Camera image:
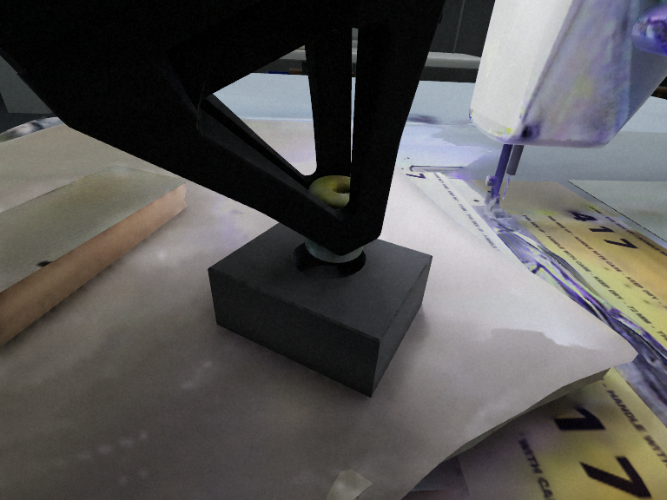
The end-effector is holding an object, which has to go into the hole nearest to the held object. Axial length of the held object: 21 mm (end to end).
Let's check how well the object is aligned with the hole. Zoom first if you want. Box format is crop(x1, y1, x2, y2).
crop(280, 160, 420, 300)
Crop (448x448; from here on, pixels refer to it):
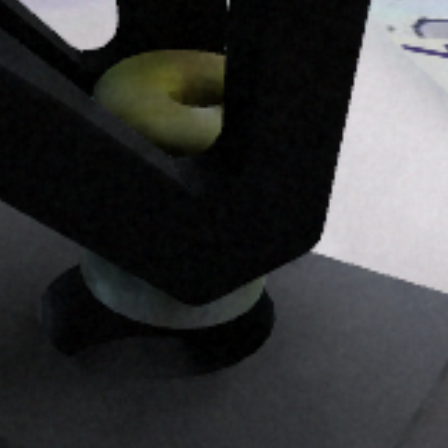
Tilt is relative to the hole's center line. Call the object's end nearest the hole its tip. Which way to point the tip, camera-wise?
Toward the camera.
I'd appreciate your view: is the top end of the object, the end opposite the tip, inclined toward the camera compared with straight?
Yes
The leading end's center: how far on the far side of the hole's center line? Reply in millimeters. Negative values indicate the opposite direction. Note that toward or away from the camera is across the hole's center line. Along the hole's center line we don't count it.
-0.7
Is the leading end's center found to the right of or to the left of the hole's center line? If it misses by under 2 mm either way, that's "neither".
neither
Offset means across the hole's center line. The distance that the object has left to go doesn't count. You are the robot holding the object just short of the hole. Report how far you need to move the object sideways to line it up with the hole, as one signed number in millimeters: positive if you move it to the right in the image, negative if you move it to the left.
-1.5 mm
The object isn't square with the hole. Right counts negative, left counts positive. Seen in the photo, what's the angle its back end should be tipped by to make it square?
5°
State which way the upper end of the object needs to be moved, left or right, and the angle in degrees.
Left, 5 degrees
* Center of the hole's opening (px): (157, 308)
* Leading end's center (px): (173, 269)
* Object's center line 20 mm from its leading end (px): (200, 101)
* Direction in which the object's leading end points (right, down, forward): [-0.13, 0.79, 0.59]
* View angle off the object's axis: 54 degrees
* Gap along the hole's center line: 5.5 mm
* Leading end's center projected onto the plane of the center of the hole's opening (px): (170, 312)
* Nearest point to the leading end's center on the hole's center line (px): (159, 265)
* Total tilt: 6 degrees
